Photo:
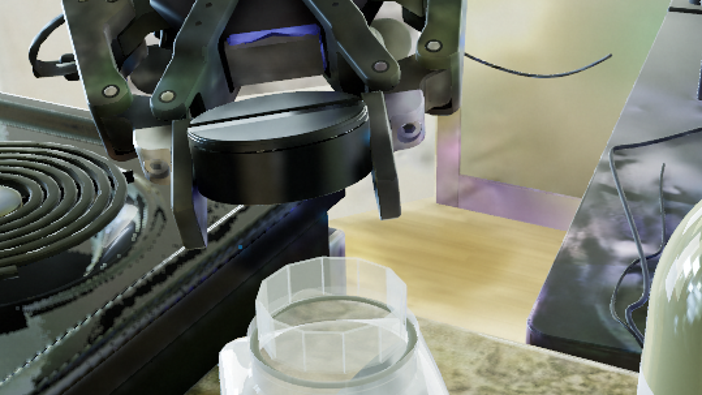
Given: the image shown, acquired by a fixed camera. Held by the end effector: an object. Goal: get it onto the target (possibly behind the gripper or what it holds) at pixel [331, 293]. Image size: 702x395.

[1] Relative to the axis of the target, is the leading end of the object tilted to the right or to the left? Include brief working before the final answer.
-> Leading end at (286,174)
10 mm back along its center line: (281,143)
If it were straight, that would be at (284,144)
The difference has a component of 3.0 px to the left
At about 3.28 px/mm, that's 3.0 / 3.28 = 0.9 mm
Its upper end leans asin(0.9 / 10) = 5° that way, so its leading end points to the right
Final answer: Right
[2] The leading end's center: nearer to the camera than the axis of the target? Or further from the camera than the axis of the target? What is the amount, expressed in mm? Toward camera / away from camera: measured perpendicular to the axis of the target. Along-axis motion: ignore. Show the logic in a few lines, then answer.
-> Leading end at (286,174), target at (331,293)
Gap along the axis ≈ 39.0 mm
Pushed straight on, it lands at (292,282)
Its miss has a component of 12.4 px further from the camera
Scale that way ≈ 1.58 px/mm
Offset = 12.4 / 1.58 = 7.8 mm
Final answer: Further, 7.8 mm
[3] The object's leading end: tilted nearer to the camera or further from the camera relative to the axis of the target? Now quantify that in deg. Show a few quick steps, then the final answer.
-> If it were straight, the object would be seen about 65° from end-on
It's seen about 73° from end-on
Its upper end leans 73 - 65 = 8° further from the camera, so its leading end points nearer to the camera
Final answer: Nearer, 8°
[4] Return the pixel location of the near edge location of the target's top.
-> (335,335)
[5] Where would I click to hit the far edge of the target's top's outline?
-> (329,255)
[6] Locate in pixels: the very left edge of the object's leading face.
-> (197,186)
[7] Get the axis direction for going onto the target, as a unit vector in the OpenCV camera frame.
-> [0.00, 0.87, 0.49]
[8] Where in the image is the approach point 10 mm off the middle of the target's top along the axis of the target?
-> (330,266)
